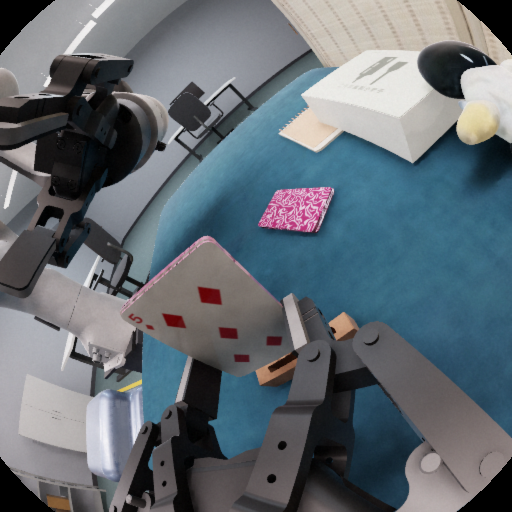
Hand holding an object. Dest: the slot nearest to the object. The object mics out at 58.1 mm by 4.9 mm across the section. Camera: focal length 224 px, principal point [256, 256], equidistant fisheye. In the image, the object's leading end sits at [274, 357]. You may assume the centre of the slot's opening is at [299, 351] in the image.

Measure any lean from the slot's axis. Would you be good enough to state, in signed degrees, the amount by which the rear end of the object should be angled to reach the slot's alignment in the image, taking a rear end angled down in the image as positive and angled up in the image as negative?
+10°
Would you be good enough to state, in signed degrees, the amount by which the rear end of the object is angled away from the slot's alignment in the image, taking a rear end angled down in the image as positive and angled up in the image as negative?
-10°
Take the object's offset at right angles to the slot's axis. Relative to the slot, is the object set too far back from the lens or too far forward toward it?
Too far back from the lens, 1.6 mm.
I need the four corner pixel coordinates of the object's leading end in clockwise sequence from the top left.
[238, 371], [312, 332], [315, 338], [239, 377]
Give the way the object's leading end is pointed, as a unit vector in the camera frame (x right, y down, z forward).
[0.57, 0.61, 0.55]
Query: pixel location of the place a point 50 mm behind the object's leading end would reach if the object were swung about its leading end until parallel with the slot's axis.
[211, 340]
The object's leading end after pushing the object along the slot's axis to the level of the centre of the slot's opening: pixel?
[295, 361]
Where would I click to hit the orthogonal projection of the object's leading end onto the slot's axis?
[279, 346]
